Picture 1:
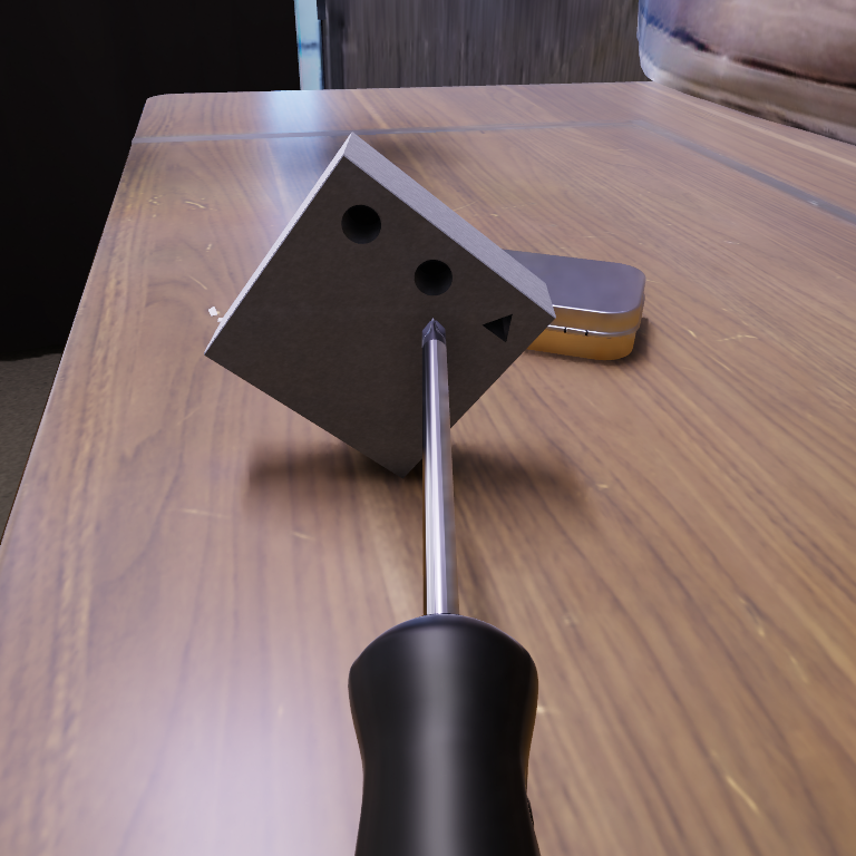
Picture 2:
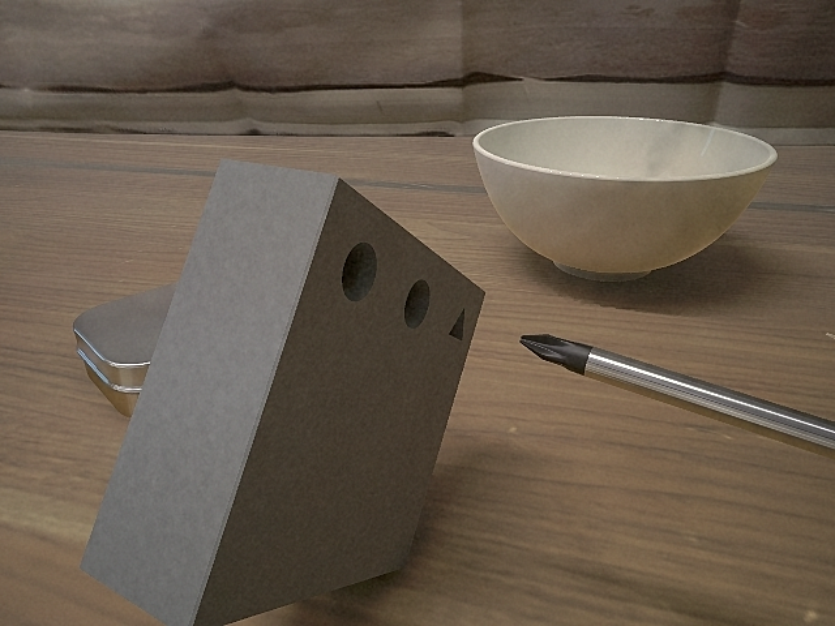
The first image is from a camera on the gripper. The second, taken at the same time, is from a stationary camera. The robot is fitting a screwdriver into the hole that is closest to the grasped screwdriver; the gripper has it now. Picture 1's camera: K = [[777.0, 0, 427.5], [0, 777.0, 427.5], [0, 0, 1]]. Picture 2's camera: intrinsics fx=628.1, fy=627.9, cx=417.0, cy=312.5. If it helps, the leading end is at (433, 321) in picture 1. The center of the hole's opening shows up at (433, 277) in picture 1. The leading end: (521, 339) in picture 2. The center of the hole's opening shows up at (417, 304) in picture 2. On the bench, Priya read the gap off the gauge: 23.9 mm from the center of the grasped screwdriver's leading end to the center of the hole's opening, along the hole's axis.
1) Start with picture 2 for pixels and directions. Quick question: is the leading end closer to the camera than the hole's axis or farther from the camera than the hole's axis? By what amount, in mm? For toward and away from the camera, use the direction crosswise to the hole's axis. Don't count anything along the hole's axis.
1.3 mm farther

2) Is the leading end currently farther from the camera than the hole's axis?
yes

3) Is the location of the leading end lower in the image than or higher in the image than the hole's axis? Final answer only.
lower

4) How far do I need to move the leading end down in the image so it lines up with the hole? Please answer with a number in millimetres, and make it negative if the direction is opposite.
-1.9

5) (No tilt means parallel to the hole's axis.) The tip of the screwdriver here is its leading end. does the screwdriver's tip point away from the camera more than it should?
no

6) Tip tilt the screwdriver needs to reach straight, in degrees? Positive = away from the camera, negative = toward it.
+3°

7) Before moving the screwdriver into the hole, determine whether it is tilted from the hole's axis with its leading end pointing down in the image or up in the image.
up

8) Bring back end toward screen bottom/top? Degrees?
Toward screen top, 4°
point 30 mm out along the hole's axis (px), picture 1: (433, 323)
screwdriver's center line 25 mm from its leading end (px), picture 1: (434, 374)
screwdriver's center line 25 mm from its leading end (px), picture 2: (647, 380)
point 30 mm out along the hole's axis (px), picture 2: (550, 336)
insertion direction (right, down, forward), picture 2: [-0.86, -0.22, 0.46]
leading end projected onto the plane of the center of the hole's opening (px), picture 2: (417, 313)
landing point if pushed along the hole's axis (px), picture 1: (433, 285)

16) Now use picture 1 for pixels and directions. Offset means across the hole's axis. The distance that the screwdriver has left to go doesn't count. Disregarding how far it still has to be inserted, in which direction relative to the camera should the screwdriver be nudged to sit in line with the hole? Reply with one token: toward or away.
toward

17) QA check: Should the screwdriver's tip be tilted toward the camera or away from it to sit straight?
The tip should be tilted 5° away from the camera.

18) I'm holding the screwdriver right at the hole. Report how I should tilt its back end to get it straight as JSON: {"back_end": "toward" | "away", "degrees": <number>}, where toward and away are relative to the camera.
{"back_end": "toward", "degrees": 5}
